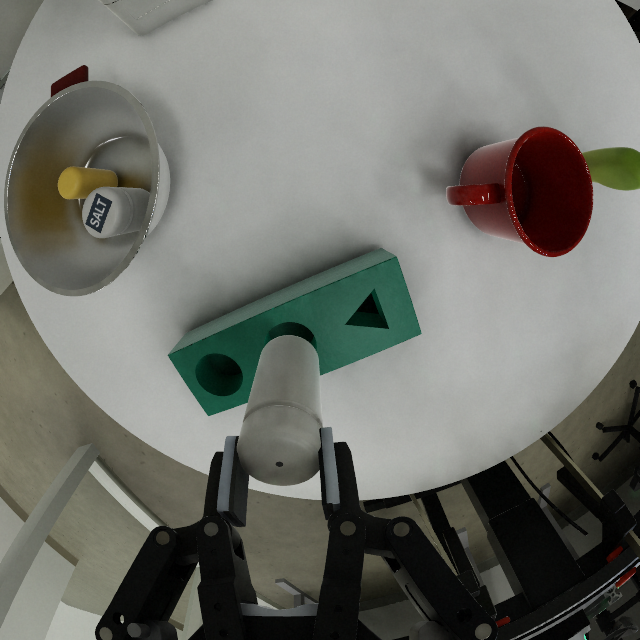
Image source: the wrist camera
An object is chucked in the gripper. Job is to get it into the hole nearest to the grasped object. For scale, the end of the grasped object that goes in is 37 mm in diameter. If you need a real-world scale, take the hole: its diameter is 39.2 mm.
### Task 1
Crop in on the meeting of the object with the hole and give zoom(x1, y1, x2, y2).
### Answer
zoom(170, 290, 410, 530)
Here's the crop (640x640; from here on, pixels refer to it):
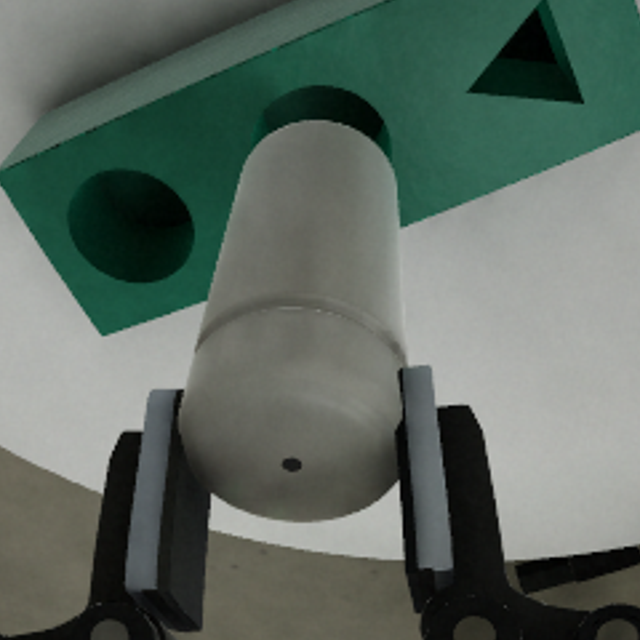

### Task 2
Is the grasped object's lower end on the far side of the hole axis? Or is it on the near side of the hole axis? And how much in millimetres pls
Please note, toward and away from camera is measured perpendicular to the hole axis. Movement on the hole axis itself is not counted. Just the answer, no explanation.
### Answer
near side, 6 mm

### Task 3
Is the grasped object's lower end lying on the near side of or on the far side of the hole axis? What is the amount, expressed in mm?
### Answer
near side, 6 mm

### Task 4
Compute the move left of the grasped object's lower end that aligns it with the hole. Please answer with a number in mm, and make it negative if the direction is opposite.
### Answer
0

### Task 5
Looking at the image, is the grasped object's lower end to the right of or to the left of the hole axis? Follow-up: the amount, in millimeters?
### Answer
0 mm

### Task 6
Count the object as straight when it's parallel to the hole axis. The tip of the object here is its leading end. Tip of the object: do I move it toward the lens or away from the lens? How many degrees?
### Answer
Away from the lens, 2°

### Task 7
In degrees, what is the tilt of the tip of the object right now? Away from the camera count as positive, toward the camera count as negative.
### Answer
-2°

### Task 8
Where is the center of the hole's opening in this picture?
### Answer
(320, 151)

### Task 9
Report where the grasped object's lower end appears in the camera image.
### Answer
(318, 186)

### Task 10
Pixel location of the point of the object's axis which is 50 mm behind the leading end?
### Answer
(305, 318)

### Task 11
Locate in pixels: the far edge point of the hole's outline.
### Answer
(315, 213)

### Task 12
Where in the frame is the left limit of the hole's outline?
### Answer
(250, 145)

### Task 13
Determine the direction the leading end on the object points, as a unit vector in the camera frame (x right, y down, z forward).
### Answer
[-0.03, -0.38, 0.92]

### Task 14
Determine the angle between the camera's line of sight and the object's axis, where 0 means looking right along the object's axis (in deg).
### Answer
30°

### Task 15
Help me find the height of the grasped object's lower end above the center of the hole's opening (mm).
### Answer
33 mm

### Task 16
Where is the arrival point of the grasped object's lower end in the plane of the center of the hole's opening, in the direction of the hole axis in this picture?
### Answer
(323, 131)

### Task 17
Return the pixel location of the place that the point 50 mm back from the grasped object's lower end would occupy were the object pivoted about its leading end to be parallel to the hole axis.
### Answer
(309, 310)

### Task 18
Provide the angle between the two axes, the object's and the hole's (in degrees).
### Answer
2°
